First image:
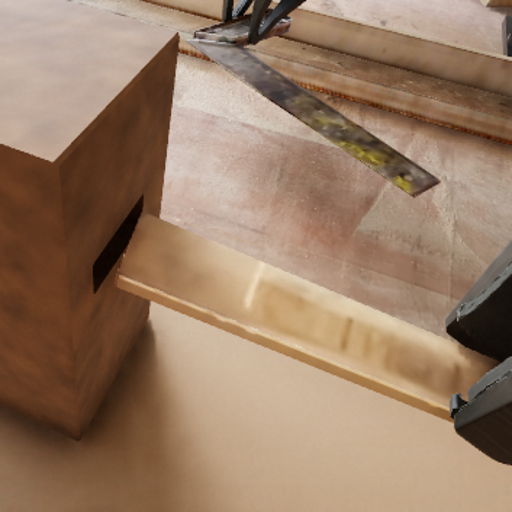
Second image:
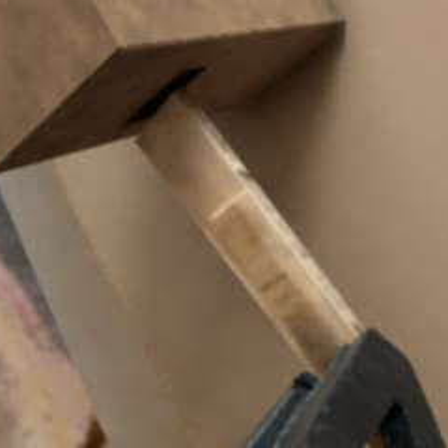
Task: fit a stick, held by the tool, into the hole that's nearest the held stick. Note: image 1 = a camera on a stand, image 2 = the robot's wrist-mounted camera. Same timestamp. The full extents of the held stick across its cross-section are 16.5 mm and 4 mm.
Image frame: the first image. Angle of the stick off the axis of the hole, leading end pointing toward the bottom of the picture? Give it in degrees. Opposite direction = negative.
-1

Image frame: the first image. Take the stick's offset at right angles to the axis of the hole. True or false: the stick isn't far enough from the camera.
True

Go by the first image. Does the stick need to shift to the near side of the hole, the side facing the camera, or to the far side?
far

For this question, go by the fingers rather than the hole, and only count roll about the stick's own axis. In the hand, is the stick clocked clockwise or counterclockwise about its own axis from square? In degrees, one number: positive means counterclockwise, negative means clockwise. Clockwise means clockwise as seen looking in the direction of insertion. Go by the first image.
3

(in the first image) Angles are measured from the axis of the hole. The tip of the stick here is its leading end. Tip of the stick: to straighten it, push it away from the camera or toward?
Away

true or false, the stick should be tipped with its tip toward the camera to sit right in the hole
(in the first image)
false

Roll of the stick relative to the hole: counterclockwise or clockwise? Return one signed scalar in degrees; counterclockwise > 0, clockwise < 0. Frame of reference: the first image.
1
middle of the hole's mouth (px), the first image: (119, 242)
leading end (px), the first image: (125, 244)
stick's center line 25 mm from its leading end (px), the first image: (251, 295)
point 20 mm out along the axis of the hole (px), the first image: (216, 279)
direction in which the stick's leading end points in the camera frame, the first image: [-0.93, -0.37, 0.09]
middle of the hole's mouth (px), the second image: (164, 96)
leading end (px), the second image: (157, 110)
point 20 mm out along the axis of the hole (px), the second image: (212, 176)
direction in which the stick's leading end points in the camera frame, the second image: [-0.63, -0.76, 0.15]
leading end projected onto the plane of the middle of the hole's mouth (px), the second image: (152, 102)
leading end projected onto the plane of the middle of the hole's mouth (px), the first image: (115, 241)

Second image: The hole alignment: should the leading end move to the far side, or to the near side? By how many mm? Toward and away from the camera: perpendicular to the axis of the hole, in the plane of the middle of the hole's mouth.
0 mm

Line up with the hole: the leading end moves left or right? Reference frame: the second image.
right

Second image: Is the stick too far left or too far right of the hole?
left
